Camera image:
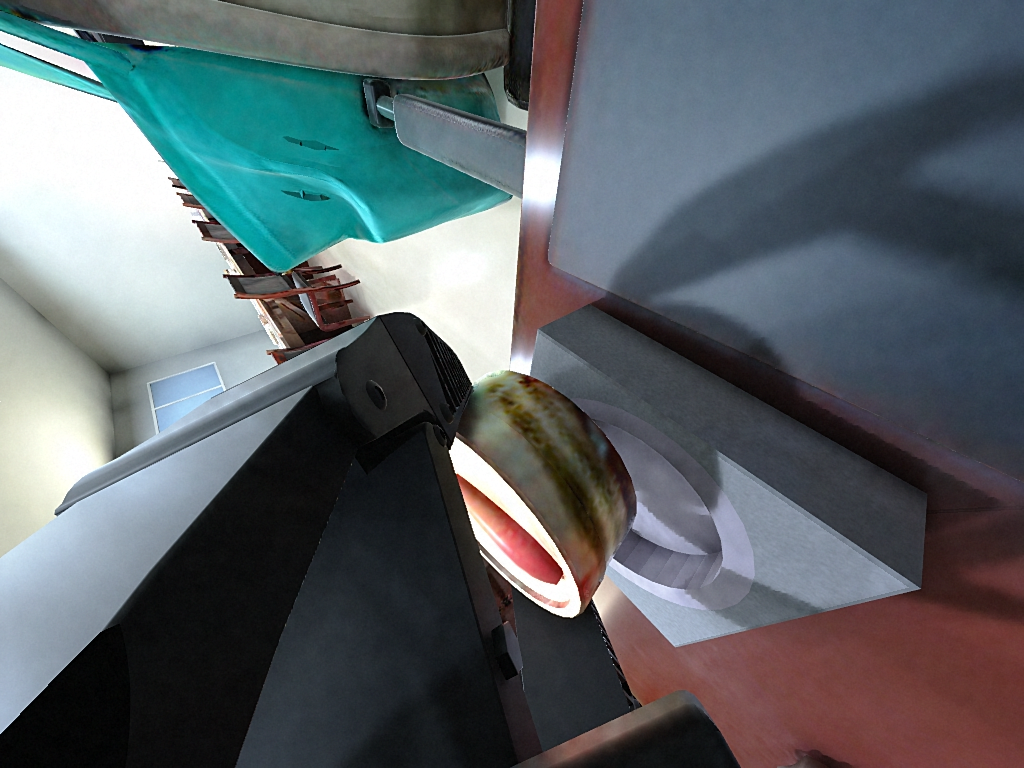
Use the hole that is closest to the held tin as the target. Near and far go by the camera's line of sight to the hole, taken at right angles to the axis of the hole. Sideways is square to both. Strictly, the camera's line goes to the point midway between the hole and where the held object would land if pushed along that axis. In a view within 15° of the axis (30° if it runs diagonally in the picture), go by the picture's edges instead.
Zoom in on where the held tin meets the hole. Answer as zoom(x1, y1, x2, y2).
zoom(370, 120, 920, 670)
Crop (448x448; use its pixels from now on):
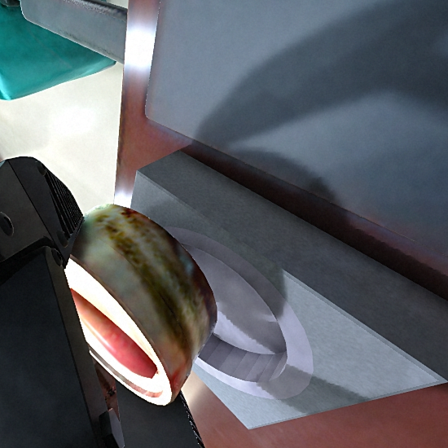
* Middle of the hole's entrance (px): (197, 310)
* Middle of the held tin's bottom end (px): (139, 273)
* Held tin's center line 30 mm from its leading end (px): (94, 319)
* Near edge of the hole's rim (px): (245, 280)
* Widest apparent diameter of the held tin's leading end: 172 px
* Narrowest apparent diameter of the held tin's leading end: 83 px
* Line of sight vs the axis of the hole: 58 degrees
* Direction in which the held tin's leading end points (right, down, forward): [0.67, -0.50, 0.55]
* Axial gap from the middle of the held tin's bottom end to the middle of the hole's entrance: 16.3 mm
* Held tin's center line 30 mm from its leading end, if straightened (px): (89, 313)
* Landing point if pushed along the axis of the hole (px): (161, 256)
